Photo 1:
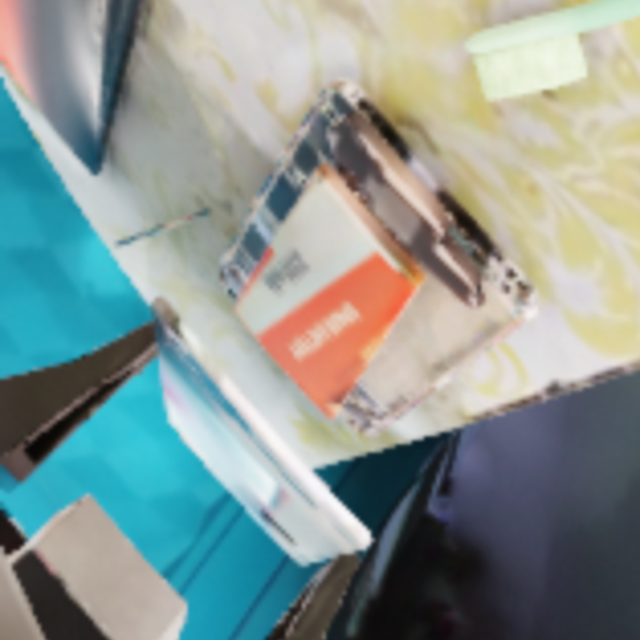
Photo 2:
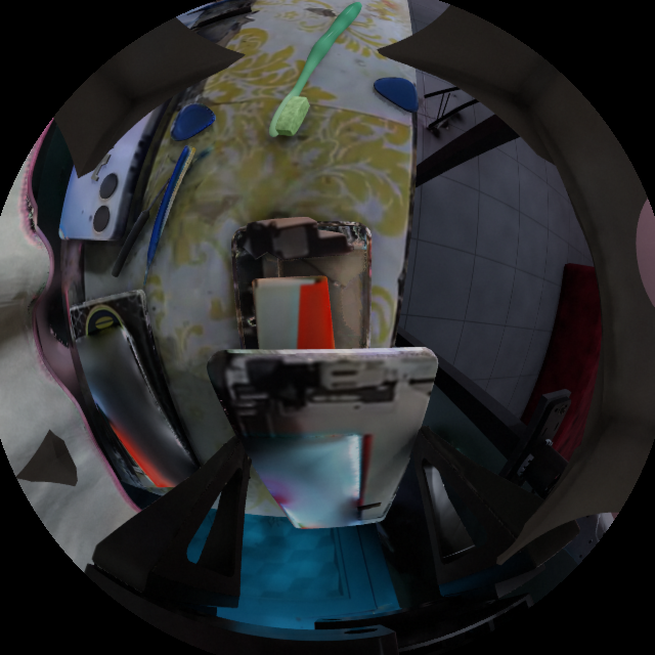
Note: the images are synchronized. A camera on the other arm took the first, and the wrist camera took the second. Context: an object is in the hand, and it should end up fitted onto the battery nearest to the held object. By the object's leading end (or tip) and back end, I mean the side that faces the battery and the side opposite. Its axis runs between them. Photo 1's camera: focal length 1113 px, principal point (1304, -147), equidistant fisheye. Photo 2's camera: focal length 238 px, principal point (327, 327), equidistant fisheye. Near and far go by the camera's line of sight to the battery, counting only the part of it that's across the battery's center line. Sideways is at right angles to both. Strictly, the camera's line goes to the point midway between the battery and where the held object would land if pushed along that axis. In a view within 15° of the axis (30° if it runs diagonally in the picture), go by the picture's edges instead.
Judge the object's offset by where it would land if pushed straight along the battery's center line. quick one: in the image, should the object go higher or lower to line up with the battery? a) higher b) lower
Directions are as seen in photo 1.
a

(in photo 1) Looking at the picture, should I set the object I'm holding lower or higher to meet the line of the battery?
higher

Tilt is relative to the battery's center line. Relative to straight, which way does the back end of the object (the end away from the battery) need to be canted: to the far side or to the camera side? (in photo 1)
Camera side

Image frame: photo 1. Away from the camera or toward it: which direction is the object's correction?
Toward the camera.
